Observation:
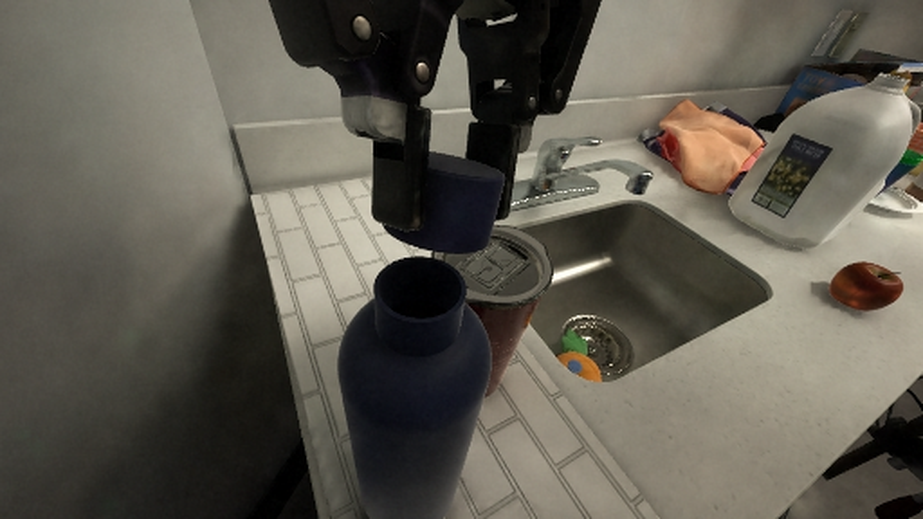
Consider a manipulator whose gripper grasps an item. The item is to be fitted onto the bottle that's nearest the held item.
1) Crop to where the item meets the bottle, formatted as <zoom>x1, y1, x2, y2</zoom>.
<zoom>260, 110, 550, 400</zoom>
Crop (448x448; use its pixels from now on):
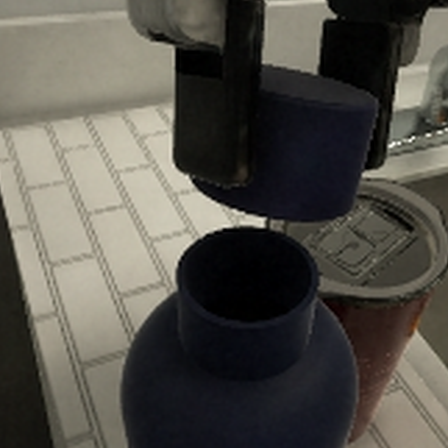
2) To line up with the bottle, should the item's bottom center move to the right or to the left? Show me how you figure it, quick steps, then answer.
Bottom at (272, 188), bottle at (248, 272)
Gap along the axis ≈ 17.1 mm
Pushed straight on, it lands at (268, 238)
Its miss has a component of 17.4 px to the right
Scale that way ≈ 3.79 px/mm
Offset = 17.4 / 3.79 = 4.6 mm
Answer: Left
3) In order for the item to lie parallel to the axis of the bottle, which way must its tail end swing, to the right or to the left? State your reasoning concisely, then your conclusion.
Bottom at (272, 188)
20 mm back along its center line: (287, 112)
If it were straight, that would be at (278, 120)
The difference has a component of 8.7 px to the right
At about 4.23 px/mm, that's 8.7 / 4.23 = 2.1 mm
Its tail end leans asin(2.1 / 20) = 6° that way, so its bottom points to the left
Answer: Left
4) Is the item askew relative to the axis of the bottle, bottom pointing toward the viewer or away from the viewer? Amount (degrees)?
17° toward
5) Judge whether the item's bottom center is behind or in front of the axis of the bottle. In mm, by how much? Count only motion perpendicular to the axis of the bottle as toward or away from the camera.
13.6 mm behind
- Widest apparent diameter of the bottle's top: 143 px
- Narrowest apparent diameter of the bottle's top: 102 px
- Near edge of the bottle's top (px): (243, 329)
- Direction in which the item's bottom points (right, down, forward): [-0.20, 0.90, 0.39]
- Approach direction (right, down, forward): [-0.11, 0.75, 0.65]
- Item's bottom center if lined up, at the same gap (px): (251, 221)
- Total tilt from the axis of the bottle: 18°
